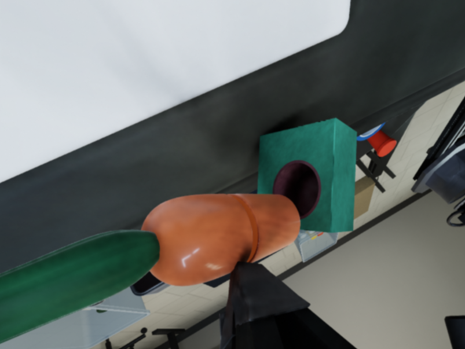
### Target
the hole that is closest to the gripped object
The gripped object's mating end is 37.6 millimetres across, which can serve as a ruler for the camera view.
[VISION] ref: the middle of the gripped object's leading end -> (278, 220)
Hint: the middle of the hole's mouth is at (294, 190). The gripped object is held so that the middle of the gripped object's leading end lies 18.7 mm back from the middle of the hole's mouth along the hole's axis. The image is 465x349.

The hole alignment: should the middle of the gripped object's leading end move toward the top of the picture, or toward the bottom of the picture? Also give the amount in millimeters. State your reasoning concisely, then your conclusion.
Leading end at (278, 220), hole at (294, 190)
Gap along the axis ≈ 18.7 mm
Pushed straight in, it lands at (296, 220)
Its miss has a component of 30.2 px toward the bottom of the picture
Scale that way ≈ 1.42 px/mm
Offset = 30.2 / 1.42 = 21.3 mm
So: 21.3 mm up
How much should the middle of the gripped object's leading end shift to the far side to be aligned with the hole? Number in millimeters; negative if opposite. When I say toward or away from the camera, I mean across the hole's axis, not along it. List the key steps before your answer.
Leading end at (278, 220), hole at (294, 190)
Gap along the axis ≈ 18.7 mm
Pushed straight in, it lands at (296, 220)
Its miss has a component of 3.6 px to the near side
Scale that way ≈ 1.12 px/mm
Offset = 3.6 / 1.12 = 3.2 mm
So: 3.2
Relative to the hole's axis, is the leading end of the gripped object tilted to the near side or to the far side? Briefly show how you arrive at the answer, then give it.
Leading end at (278, 220)
50 mm back along its center line: (211, 235)
If it were straight, that would be at (208, 221)
The difference has a component of 3.7 px to the near side
At about 1.21 px/mm, that's 3.7 / 1.21 = 3.1 mm
Its tail end leans asin(3.1 / 50) = 4° that way, so its leading end points to the far side
So: Far side
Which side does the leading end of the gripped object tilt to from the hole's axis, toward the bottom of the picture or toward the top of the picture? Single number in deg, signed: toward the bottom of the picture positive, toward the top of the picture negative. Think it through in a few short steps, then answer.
Leading end at (278, 220)
50 mm back along its center line: (211, 235)
If it were straight, that would be at (208, 221)
The difference has a component of 13.6 px toward the bottom of the picture
At about 2.1 px/mm, that's 13.6 / 2.1 = 6.5 mm
Its tail end leans asin(6.5 / 50) = 7° that way, so its leading end points toward the top of the picture
So: -7
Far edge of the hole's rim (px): (274, 189)
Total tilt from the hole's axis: 8 degrees
